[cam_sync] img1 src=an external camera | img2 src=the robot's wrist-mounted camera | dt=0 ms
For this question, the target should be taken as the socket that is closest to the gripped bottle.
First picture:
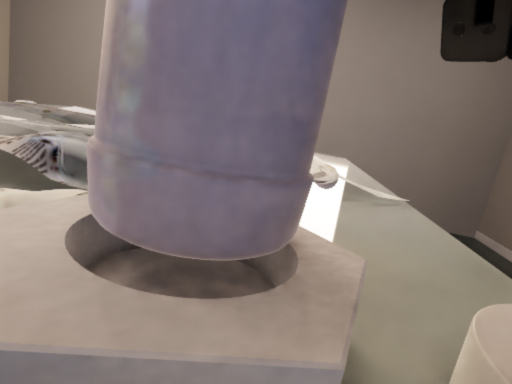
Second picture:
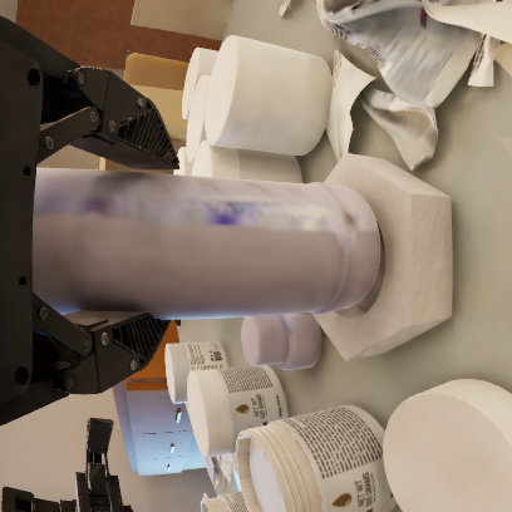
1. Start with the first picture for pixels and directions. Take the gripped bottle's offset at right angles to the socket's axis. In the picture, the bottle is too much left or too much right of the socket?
Too much right
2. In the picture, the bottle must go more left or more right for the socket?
More left
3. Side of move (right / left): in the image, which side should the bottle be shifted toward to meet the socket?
Left
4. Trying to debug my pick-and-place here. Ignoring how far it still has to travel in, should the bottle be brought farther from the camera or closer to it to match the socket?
Closer
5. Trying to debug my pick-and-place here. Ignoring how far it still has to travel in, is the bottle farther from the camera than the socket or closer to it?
Farther
